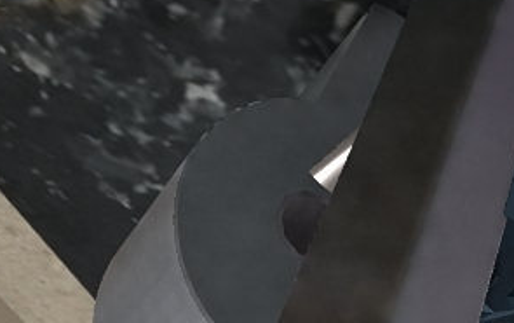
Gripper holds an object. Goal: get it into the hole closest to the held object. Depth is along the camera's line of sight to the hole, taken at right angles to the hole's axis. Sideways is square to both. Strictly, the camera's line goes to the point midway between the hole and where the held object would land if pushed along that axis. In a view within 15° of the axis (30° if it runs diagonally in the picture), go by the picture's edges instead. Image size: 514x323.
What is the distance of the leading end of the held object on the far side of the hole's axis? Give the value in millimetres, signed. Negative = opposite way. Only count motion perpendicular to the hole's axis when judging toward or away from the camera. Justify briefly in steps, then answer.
Leading end at [325, 183], hole at [312, 228]
Gap along the axis ≈ 22.5 mm
Pushed straight in, it lands at [264, 249]
Its miss has a component of 49.6 px nearer to the camera
Scale that way ≈ 5.85 px/mm
Offset = 49.6 / 5.85 = 8.5 mm
=> -8.5
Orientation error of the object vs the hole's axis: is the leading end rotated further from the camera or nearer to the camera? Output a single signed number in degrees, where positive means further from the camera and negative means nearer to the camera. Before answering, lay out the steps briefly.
If it were straight, the object would be seen about 35° from end-on
It's seen about 47° from end-on
Its tail end leans 47 - 35 = 12° further from the camera, so its leading end points nearer to the camera
=> -12
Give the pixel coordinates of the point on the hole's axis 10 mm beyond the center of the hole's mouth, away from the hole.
[338, 200]
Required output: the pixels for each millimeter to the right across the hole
6.6
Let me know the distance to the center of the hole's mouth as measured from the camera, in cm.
19.0 cm
